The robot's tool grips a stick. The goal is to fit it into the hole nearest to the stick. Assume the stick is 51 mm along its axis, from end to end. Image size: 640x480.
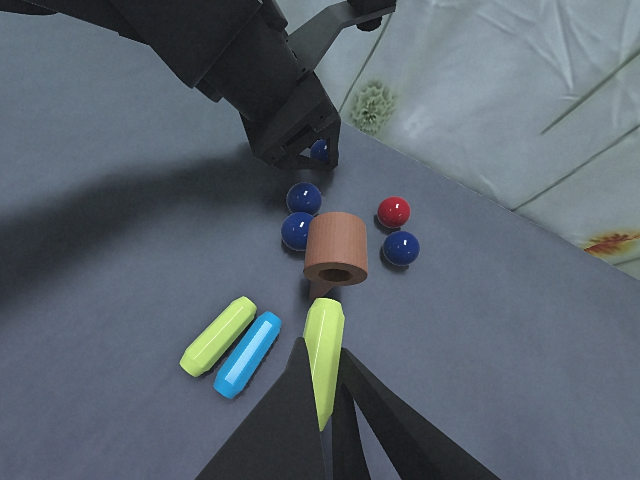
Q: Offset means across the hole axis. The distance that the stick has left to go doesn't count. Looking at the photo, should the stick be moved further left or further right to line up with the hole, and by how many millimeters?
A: Further right, 3.1 mm
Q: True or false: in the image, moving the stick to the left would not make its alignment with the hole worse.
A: False
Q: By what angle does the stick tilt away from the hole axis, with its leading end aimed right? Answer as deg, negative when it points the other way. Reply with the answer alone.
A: 7
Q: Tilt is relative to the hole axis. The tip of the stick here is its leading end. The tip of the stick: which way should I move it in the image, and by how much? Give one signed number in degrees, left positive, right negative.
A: 7°
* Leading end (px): (328, 301)
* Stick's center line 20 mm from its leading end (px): (321, 342)
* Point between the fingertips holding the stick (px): (318, 353)
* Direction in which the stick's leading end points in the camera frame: [0.19, -0.84, 0.50]
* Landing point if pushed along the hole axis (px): (329, 273)
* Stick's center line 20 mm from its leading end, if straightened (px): (325, 343)
